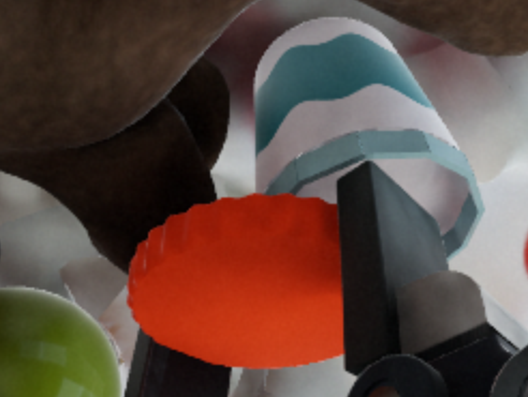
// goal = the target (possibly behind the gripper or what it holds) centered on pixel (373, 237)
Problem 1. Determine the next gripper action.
Swing the gripped lid's rear end 4° right, pivoting on its leading end. Shift the gripped lid 22.0 mm right and 1.0 mm towards the camera. Then slide it straight on.
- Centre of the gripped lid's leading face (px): (266, 280)
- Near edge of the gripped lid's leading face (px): (235, 192)
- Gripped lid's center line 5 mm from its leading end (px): (267, 302)
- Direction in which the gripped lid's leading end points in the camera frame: [-0.03, -0.74, 0.67]
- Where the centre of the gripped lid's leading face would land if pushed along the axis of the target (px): (264, 261)
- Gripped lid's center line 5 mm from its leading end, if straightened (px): (269, 302)
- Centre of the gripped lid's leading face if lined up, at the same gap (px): (378, 255)
